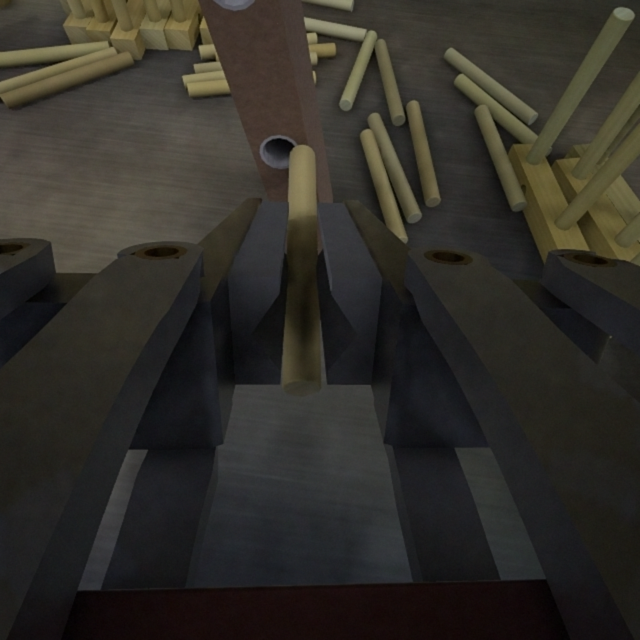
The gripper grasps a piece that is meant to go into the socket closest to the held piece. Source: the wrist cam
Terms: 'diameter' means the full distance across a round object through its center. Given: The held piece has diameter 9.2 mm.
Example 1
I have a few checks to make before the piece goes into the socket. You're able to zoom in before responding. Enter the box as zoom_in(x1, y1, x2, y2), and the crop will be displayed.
zoom_in(220, 110, 360, 250)
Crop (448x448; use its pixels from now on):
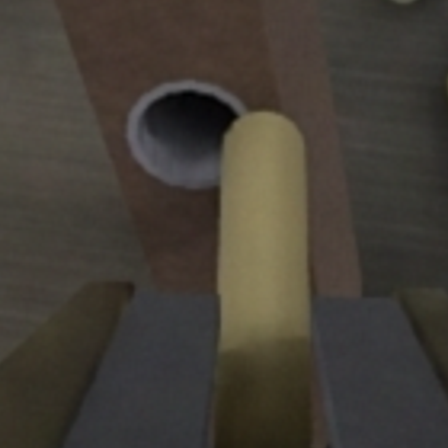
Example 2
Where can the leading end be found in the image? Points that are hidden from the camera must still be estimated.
x=263, y=146
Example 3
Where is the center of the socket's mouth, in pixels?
x=192, y=137
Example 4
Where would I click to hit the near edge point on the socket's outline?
x=192, y=89
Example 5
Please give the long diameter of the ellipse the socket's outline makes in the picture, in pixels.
112 px
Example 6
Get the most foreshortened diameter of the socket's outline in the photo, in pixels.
90 px
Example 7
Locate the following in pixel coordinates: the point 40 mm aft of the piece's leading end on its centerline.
x=263, y=392
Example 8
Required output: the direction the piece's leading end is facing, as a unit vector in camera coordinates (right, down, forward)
[-0.02, -0.82, 0.57]
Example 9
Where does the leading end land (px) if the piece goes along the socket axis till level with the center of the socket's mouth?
x=264, y=134
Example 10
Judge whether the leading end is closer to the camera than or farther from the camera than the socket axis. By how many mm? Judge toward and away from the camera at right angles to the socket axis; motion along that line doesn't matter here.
closer, 1.0 mm
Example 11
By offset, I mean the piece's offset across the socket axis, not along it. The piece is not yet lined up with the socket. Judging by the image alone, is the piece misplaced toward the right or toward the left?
Toward the right
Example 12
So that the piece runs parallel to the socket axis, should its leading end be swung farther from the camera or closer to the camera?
closer
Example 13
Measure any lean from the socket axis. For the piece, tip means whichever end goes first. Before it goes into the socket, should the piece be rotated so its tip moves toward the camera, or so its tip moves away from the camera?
It should be rotated so its tip moves toward the camera.
